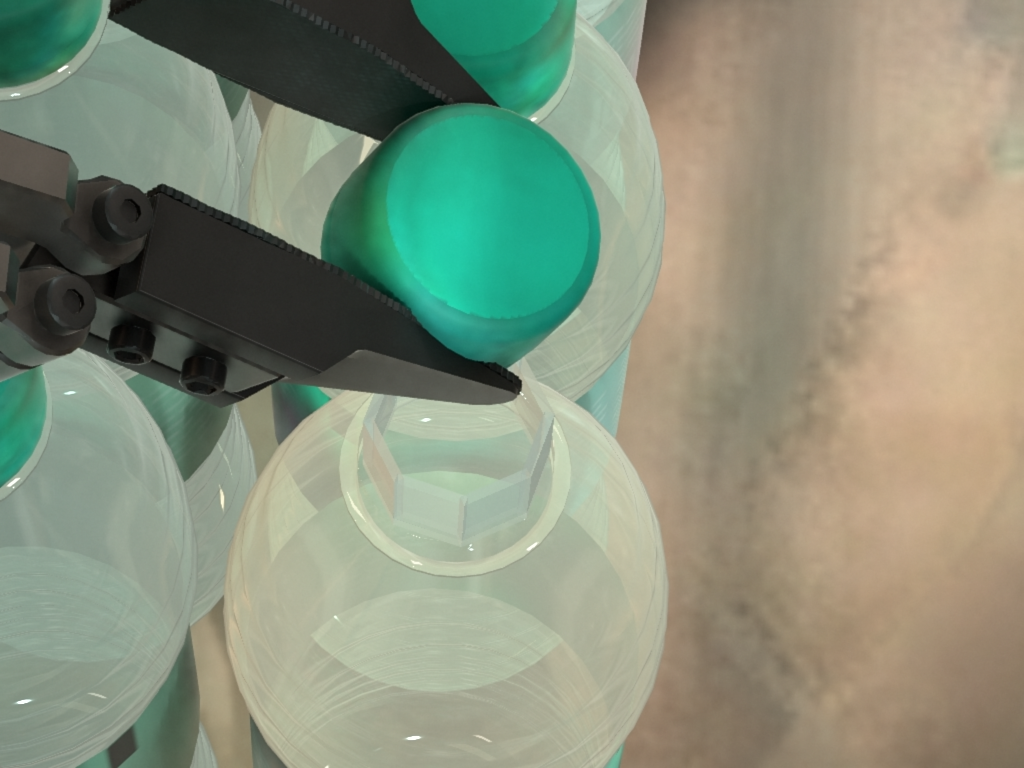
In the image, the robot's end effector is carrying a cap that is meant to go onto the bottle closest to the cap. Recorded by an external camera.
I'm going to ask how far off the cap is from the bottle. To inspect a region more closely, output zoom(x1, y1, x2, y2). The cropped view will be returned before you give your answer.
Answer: zoom(210, 90, 710, 590)
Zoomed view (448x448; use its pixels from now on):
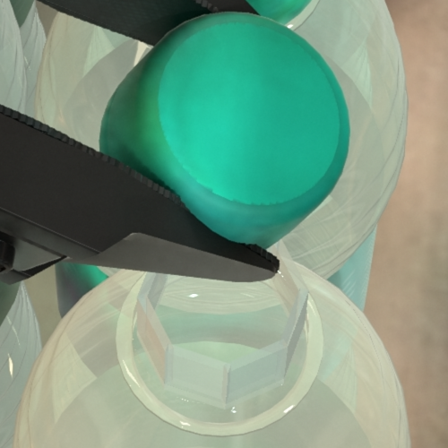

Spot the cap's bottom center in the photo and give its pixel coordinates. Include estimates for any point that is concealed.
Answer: (204, 156)

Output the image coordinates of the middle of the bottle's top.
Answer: (222, 293)

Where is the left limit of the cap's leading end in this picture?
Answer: (98, 137)

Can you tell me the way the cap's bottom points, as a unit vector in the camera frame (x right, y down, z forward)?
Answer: [-0.36, 0.30, 0.89]

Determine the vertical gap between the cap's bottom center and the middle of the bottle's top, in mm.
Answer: 37.0 mm

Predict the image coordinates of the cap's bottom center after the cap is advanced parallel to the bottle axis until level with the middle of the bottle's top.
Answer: (198, 270)

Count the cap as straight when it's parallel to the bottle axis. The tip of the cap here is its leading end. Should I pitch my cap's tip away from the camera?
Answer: No.

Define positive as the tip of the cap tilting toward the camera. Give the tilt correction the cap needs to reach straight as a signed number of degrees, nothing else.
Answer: 6

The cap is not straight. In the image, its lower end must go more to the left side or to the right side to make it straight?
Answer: right

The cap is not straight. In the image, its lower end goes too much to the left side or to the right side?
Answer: left

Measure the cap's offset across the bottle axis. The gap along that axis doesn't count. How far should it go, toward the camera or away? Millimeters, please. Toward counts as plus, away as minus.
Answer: +3.5 mm

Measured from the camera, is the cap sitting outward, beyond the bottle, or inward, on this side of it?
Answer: Outward

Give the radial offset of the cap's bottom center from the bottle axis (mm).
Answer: 5.2 mm
